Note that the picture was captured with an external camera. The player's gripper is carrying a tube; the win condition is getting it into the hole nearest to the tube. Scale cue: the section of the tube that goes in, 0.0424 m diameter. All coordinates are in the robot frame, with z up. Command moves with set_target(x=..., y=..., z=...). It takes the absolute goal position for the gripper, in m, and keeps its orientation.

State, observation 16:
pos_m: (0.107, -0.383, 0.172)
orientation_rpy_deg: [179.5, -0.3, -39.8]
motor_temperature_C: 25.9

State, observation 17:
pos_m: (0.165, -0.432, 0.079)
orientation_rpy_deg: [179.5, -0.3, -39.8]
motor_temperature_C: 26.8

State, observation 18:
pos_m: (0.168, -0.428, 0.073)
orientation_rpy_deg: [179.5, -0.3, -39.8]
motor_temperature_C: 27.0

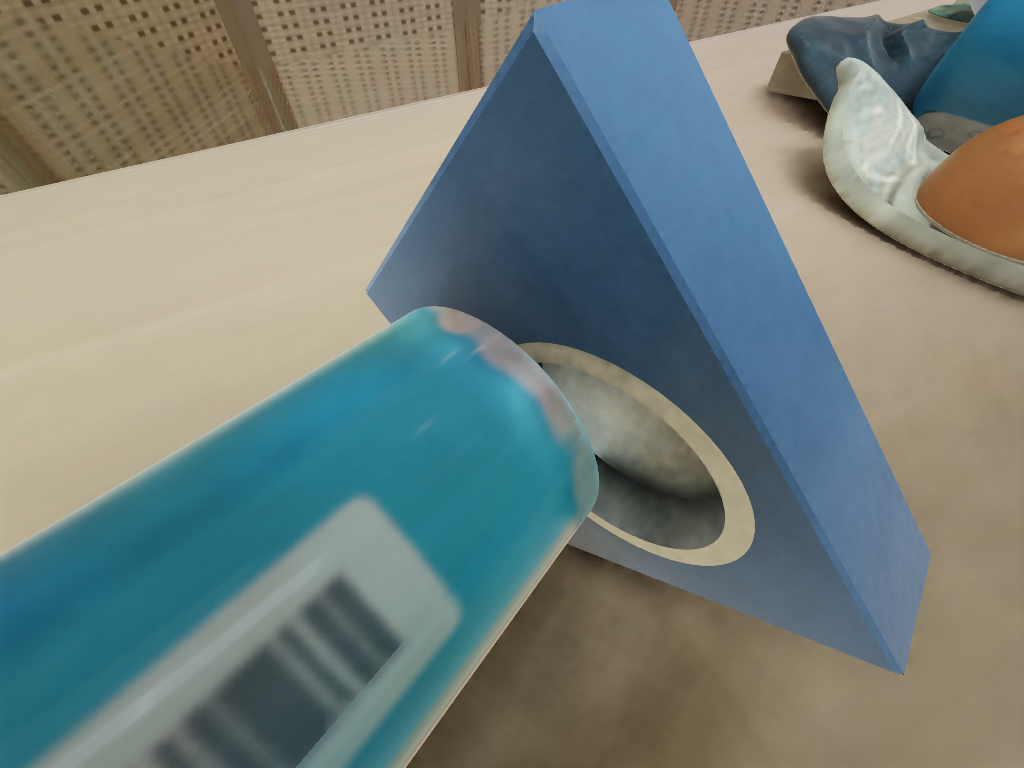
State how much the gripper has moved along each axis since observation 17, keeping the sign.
(0.003, 0.004, -0.006)

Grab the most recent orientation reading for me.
[179.5, -0.3, -39.8]

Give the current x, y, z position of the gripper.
(0.168, -0.428, 0.073)
